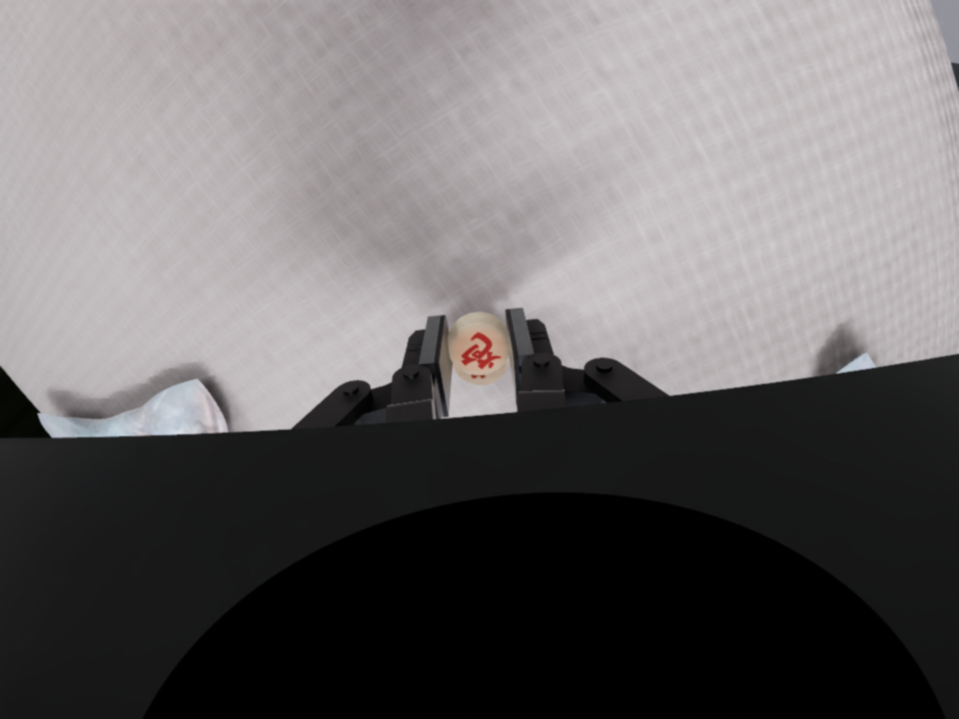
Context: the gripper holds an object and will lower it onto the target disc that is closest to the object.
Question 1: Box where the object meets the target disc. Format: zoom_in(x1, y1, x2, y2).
zoom_in(400, 240, 590, 430)
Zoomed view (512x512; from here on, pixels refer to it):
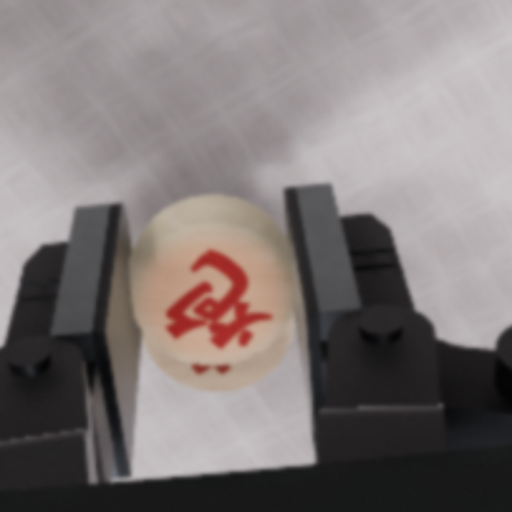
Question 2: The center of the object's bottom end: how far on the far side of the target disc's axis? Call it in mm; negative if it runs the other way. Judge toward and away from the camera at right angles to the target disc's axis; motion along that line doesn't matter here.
-14
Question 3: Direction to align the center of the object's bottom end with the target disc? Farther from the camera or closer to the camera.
Farther
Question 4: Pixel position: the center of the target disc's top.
(215, 333)
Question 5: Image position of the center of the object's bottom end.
(212, 262)
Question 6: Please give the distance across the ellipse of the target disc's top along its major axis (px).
149
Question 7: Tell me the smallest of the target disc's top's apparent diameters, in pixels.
125
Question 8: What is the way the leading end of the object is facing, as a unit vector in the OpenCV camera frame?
[-0.02, -0.53, 0.85]
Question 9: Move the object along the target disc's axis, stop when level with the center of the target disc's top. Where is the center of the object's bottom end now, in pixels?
(213, 251)
